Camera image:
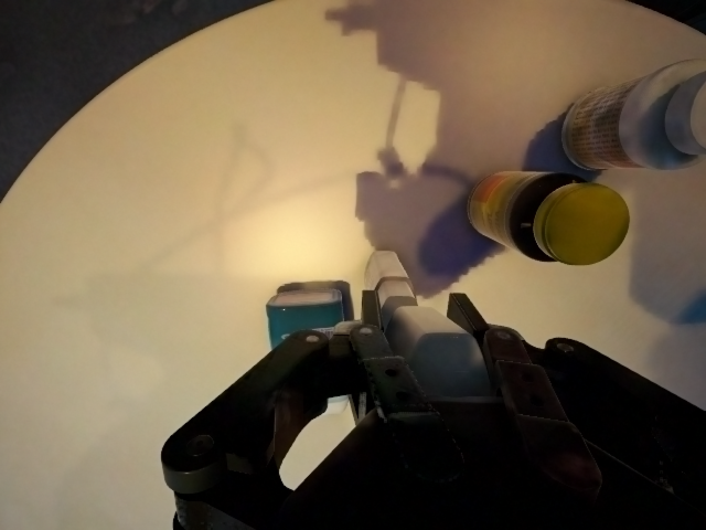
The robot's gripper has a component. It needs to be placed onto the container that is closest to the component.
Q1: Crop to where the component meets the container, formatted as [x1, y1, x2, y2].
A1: [300, 220, 530, 450]
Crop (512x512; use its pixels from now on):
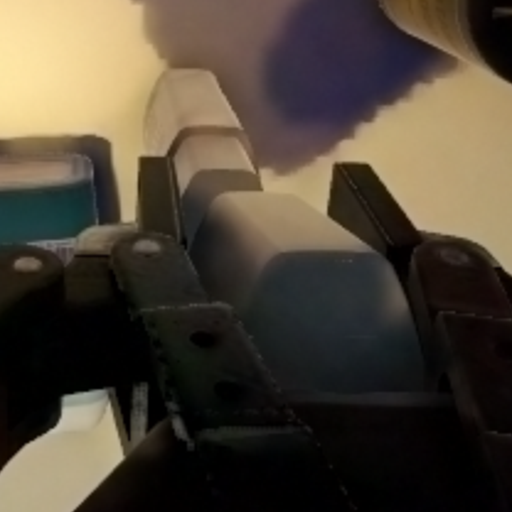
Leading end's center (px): (254, 309)
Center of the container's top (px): (221, 248)
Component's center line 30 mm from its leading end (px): (297, 375)
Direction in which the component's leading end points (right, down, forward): [-0.05, -0.07, 1.00]
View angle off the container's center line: 27 degrees
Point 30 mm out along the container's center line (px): (240, 313)
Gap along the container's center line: 37.9 mm
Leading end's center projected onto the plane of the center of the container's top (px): (226, 226)
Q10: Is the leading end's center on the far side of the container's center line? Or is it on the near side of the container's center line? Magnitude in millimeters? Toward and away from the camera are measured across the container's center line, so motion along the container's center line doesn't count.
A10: Near side, 4.8 mm
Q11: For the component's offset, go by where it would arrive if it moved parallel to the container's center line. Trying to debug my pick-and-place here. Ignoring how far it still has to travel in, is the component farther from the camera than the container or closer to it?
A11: Closer
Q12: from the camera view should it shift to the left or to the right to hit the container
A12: to the left
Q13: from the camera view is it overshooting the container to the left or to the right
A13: to the right
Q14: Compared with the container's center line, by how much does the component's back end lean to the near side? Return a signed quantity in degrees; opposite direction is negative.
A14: +10
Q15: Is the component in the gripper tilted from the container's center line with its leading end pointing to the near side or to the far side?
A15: Far side
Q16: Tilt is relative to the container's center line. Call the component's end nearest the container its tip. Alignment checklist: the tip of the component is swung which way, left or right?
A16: left
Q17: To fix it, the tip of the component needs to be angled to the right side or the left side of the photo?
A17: It needs to be angled to the right side.
